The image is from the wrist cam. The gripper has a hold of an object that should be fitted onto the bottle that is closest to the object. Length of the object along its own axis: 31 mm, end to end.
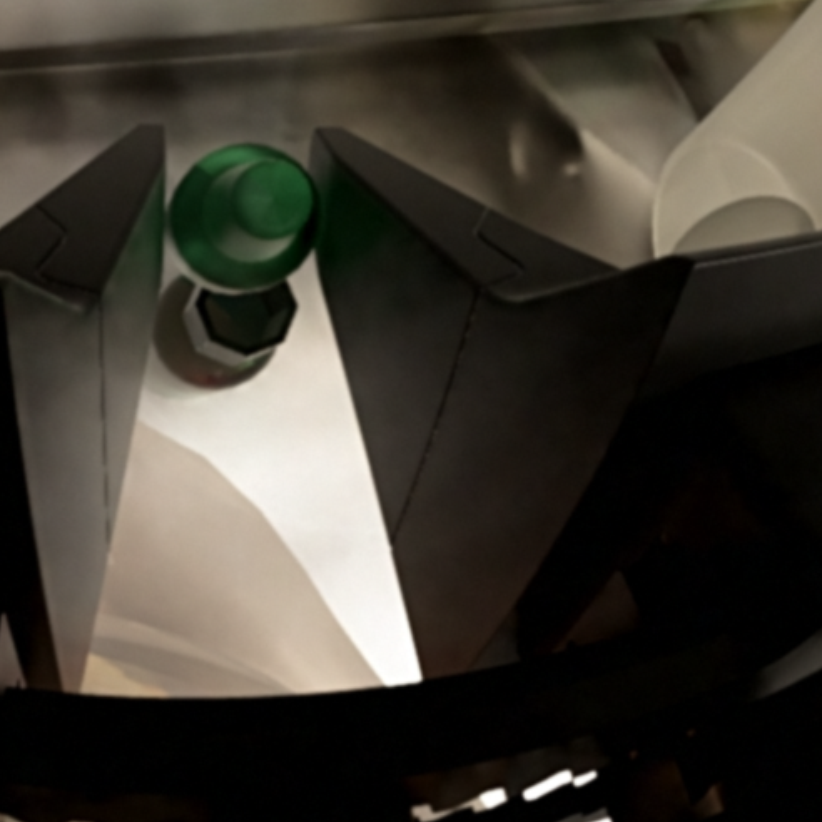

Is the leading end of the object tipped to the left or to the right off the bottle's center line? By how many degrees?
8° right

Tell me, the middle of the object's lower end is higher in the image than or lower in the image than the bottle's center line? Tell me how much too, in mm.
10 mm higher

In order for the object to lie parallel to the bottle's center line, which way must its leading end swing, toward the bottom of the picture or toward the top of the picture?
down

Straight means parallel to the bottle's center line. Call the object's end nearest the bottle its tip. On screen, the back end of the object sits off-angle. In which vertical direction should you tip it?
Up
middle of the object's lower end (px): (234, 224)
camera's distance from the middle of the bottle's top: 11.9 cm

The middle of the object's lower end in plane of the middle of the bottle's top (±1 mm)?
no
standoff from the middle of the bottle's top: 7 mm
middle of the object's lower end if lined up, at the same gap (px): (259, 294)
